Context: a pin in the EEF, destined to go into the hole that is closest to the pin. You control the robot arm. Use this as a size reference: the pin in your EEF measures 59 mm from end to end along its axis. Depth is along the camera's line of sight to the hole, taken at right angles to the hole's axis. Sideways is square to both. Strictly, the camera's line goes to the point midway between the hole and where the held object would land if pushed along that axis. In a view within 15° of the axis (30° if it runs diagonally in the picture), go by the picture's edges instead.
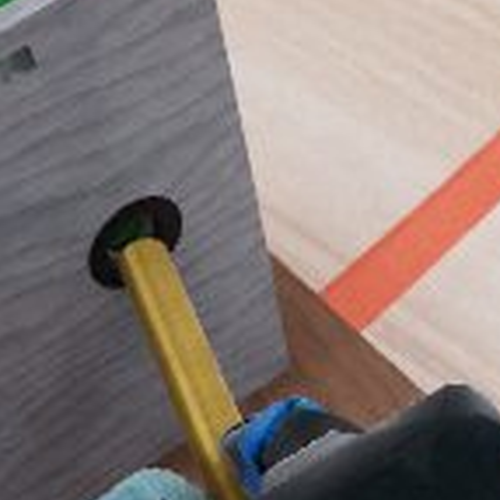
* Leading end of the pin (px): (141, 254)
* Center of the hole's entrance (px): (136, 242)
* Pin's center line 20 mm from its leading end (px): (181, 351)
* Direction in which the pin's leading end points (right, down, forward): [-0.27, -0.62, 0.74]
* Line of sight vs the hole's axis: 51 degrees
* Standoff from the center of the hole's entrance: 6 mm
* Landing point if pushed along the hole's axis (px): (122, 234)
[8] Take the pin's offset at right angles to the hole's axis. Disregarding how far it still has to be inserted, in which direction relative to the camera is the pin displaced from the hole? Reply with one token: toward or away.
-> toward
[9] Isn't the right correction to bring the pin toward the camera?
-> No
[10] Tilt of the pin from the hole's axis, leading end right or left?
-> Right
